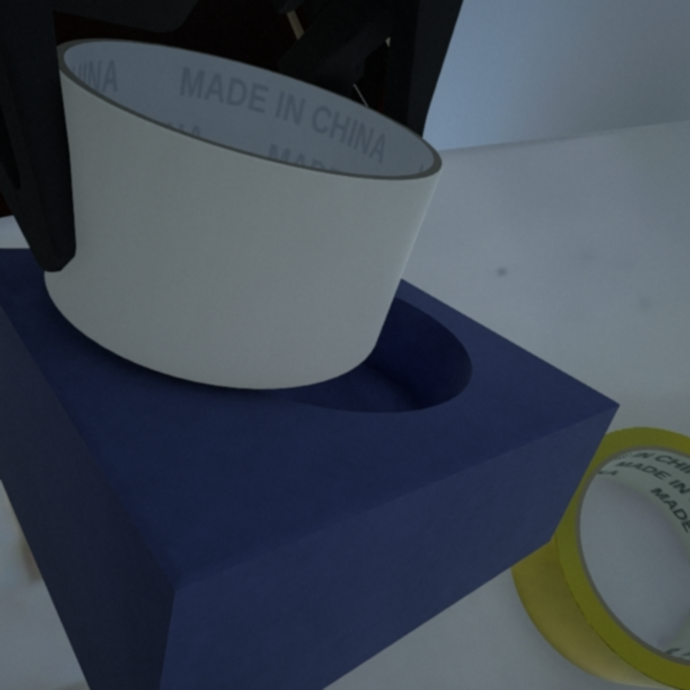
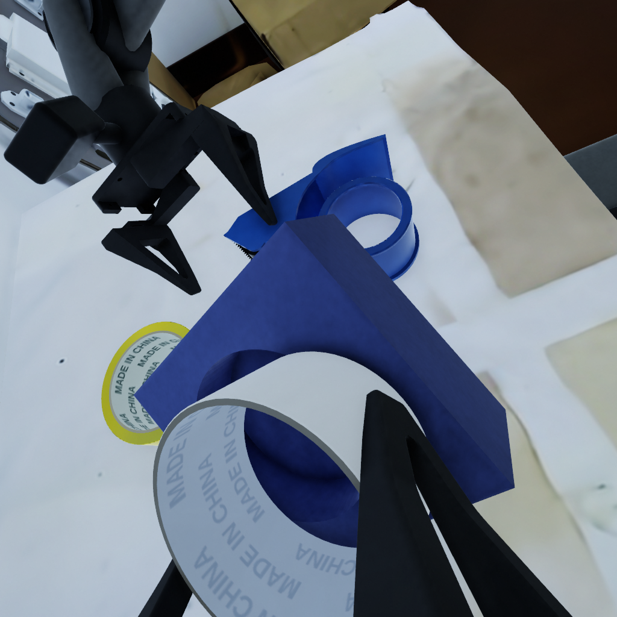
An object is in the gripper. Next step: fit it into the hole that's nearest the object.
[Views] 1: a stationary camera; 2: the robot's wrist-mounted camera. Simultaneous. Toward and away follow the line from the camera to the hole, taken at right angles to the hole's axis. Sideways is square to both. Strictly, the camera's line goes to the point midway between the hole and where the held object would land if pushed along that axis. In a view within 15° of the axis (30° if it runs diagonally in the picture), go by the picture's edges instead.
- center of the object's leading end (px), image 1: [225, 286]
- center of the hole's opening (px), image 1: [320, 323]
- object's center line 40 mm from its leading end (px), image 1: [258, 126]
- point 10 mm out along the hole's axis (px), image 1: [328, 288]
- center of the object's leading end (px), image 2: [324, 453]
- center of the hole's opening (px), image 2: [274, 439]
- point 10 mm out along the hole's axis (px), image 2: [262, 454]
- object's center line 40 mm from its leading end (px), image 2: [265, 525]
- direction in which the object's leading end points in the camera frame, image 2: [0.46, -0.16, 0.87]
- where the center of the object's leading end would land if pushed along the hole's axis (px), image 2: [329, 445]
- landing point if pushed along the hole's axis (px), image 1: [221, 306]
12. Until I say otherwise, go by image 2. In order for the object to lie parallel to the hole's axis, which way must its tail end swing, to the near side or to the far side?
far side
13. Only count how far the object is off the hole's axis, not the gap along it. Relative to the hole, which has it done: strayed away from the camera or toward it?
toward
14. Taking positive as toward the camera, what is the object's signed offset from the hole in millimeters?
+16.9 mm
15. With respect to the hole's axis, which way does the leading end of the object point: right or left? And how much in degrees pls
right, 6.3 degrees
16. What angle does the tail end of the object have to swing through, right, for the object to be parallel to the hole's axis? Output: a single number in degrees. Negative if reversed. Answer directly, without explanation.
6.3
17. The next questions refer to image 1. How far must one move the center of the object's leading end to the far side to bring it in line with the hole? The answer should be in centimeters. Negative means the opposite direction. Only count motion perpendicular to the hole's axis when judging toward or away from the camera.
0.23
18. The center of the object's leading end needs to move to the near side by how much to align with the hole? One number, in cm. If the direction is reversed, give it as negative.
-0.23
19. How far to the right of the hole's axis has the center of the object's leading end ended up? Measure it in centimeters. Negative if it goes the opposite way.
-2.57
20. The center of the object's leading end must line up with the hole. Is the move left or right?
right
